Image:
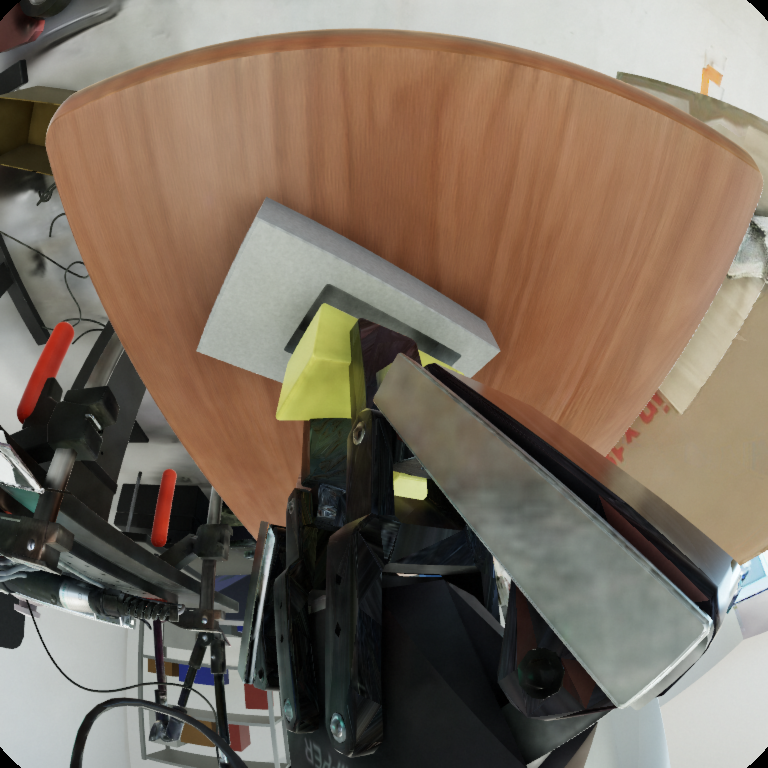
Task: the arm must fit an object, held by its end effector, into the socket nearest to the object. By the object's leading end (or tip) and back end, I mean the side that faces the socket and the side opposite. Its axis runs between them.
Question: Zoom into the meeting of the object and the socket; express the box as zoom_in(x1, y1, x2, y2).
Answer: zoom_in(280, 190, 590, 500)
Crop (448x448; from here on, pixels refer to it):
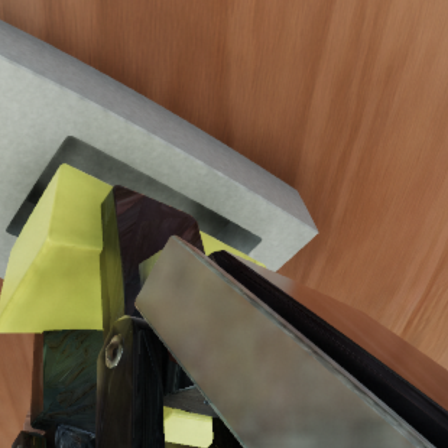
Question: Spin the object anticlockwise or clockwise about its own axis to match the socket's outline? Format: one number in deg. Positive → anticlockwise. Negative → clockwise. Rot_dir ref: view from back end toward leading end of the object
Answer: -3
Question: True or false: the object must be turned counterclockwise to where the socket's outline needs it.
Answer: False
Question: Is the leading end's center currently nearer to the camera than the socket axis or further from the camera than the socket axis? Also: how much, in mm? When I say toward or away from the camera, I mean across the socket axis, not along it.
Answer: nearer, 1 mm
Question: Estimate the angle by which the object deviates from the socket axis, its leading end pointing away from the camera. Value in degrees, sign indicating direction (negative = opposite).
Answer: 3
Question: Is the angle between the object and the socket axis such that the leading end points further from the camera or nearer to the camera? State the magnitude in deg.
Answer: further, 3 degrees
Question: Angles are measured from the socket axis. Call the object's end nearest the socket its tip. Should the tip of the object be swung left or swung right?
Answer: It should be swung left.
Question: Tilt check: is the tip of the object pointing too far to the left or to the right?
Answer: right
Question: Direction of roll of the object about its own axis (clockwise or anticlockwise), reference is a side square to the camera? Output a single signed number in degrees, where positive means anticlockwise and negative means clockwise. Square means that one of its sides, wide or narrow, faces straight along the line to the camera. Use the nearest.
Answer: -34
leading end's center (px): (142, 254)
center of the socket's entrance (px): (141, 233)
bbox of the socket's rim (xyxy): [3, 134, 266, 305]
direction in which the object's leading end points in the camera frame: [-0.04, -0.70, 0.71]
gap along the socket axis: 9 mm
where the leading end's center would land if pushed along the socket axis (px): (138, 231)
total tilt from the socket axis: 6 degrees
